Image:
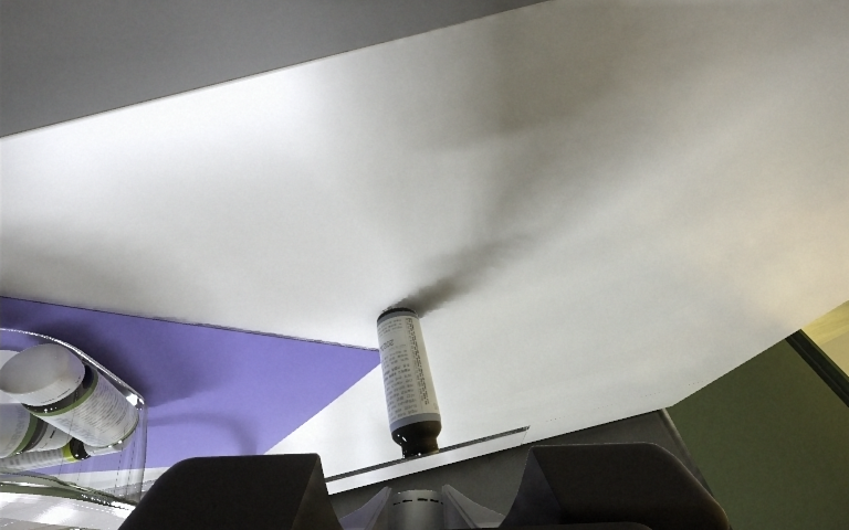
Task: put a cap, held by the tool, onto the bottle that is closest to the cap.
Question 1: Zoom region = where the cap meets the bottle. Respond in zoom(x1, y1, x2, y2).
zoom(340, 400, 470, 530)
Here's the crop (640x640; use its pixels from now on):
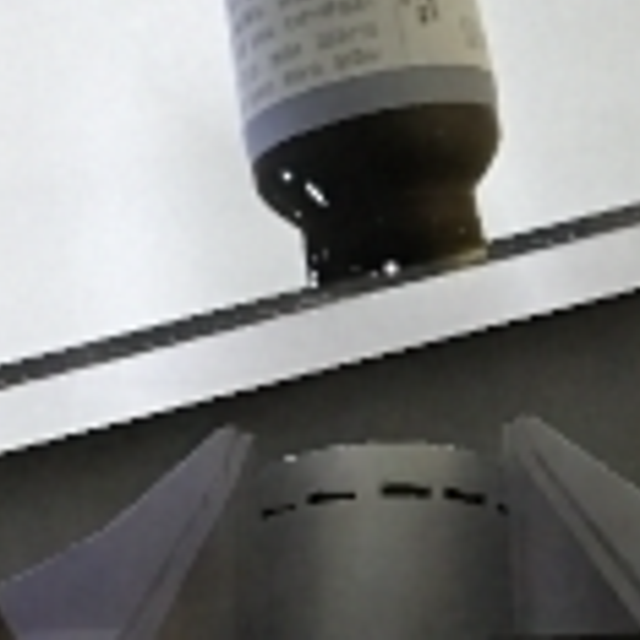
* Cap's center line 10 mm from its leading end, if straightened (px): (403, 629)
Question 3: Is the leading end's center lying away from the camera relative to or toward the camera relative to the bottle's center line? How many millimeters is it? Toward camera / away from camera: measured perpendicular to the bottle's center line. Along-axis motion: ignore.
Unclear from this view: somewhere between 4.0 mm toward and 8.0 mm away. A closer look or another angle would help.
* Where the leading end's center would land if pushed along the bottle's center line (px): (347, 277)
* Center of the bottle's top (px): (399, 270)
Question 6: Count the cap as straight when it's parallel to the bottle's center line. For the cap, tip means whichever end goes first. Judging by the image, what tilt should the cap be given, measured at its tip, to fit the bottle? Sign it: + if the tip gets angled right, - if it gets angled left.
-9°
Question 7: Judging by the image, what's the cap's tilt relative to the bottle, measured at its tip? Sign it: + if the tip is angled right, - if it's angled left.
9°
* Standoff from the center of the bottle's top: 15.1 mm
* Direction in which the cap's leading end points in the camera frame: [-0.03, -0.67, 0.74]
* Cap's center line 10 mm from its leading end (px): (382, 630)
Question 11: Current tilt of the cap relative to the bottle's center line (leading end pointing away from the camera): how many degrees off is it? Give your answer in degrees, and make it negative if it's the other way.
10
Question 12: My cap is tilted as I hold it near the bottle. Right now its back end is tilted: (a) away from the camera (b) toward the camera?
b
